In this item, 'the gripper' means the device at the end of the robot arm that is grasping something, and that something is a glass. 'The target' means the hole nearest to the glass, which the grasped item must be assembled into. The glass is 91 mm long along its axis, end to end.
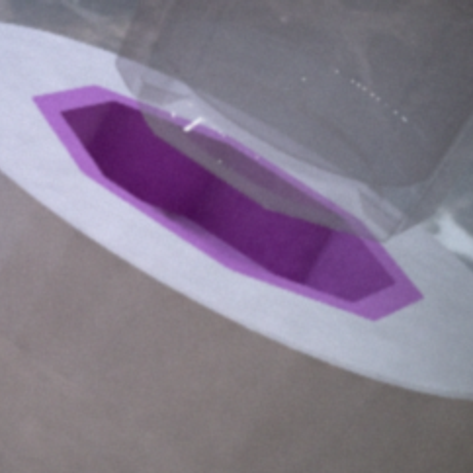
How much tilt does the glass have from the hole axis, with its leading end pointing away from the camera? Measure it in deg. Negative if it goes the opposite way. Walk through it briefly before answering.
Leading end at [271, 144]
30 mm back along its center line: [345, 9]
If it were straight, that would be at [348, 7]
The difference has a component of 3.0 px towards the camera
At about 1.07 px/mm, that's 3.0 / 1.07 = 2.8 mm
Its rear end leans asin(2.8 / 30) = 5° that way, so its leading end points away from the camera
Final answer: 5
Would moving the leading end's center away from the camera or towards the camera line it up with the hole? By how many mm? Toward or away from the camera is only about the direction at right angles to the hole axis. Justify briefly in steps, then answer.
Leading end at [271, 144], hole at [229, 198]
Gap along the axis ≈ 12.4 mm
Pushed straight in, it lands at [240, 199]
Its miss has a component of 4.6 px away from the camera
Scale that way ≈ 1.39 px/mm
Offset = 4.6 / 1.39 = 3.3 mm
Final answer: 3.3 mm towards
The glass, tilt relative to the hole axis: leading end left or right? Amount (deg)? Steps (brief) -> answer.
Leading end at [271, 144]
30 mm back along its center line: [345, 9]
If it were straight, that would be at [348, 7]
The difference has a component of 1.7 px left
At about 5.4 px/mm, that's 1.7 / 5.4 = 0.3 mm
Its rear end leans asin(0.3 / 30) = 1° that way, so its leading end points right
Final answer: 1° right
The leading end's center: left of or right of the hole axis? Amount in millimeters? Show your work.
Leading end at [271, 144], hole at [229, 198]
Gap along the axis ≈ 12.4 mm
Pushed straight in, it lands at [240, 199]
Its miss has a component of 10.3 px right
Scale that way ≈ 5.28 px/mm
Offset = 10.3 / 5.28 = 2.0 mm
Final answer: 2.0 mm right
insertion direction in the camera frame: [-0.46, 0.83, 0.32]
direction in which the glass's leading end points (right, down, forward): [-0.43, 0.81, 0.40]
